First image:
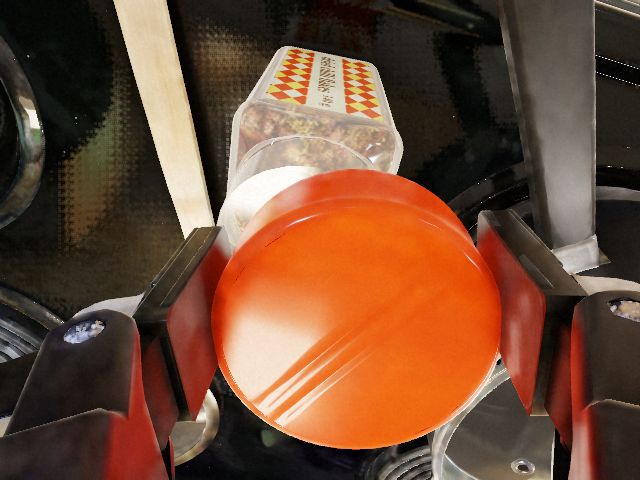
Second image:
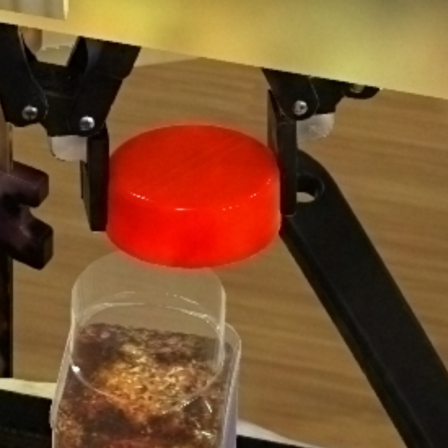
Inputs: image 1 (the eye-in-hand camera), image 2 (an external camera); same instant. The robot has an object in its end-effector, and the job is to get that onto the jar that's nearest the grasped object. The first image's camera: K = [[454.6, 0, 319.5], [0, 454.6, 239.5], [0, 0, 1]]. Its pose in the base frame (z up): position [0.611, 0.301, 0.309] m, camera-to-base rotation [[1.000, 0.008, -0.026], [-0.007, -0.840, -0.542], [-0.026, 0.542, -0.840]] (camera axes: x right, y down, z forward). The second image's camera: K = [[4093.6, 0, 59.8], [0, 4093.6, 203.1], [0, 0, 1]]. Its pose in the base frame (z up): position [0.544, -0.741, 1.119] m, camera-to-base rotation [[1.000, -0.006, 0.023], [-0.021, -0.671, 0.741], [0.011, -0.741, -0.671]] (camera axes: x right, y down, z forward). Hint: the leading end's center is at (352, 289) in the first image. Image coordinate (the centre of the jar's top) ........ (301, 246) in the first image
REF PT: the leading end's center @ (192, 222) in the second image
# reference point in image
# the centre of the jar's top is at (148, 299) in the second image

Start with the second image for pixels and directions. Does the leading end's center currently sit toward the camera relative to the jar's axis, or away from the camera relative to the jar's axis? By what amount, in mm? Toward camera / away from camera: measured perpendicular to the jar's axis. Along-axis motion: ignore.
away, 7.5 mm
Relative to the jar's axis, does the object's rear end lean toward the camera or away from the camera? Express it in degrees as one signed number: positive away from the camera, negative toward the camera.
11
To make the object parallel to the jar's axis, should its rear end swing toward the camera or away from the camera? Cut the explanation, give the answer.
toward
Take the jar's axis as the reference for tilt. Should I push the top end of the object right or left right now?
Right
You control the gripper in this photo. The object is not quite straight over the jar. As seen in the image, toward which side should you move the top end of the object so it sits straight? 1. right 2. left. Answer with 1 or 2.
1
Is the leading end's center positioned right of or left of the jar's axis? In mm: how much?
right, 13.2 mm
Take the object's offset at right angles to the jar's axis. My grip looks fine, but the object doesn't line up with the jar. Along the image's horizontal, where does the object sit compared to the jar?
To the right of it.
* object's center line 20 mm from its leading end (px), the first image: (354, 337)
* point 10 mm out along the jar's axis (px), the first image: (299, 266)
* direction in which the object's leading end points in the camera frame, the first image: [0.05, -0.36, 0.93]
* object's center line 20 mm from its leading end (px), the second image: (192, 169)
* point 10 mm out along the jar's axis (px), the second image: (149, 277)
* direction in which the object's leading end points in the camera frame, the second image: [0.02, 0.86, 0.51]
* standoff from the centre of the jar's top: 27.8 mm
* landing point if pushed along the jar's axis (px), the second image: (189, 285)
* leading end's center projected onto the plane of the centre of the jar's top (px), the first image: (349, 227)
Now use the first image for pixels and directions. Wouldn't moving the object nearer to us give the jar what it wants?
No
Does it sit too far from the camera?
No.
